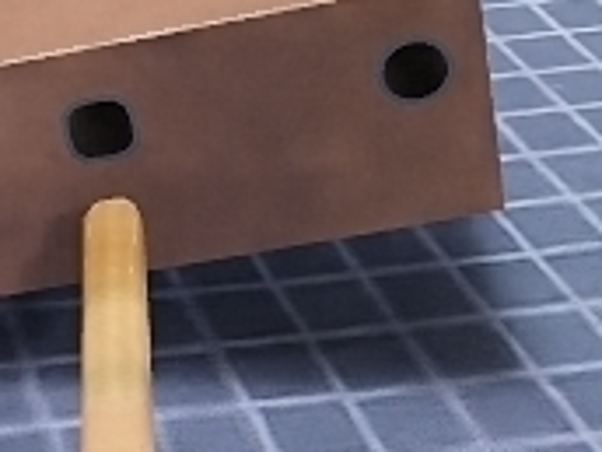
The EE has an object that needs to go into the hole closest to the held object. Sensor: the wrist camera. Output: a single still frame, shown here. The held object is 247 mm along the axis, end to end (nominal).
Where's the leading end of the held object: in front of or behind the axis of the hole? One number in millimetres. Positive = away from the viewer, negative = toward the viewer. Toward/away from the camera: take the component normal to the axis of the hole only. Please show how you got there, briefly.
Leading end at (113, 216), hole at (100, 129)
Gap along the axis ≈ 15.7 mm
Pushed straight in, it lands at (111, 149)
Its miss has a component of 20.5 px away from the viewer
Scale that way ≈ 6.74 px/mm
Offset = 20.5 / 6.74 = 3.0 mm
=> 3.0
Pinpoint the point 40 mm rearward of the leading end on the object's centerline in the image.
(118, 428)
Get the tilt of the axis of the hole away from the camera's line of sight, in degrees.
30 degrees
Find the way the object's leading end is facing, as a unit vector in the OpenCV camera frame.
[0.06, -0.45, 0.89]
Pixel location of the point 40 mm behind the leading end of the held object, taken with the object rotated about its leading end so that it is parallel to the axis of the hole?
(121, 434)
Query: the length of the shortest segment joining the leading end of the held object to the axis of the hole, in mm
3.3 mm
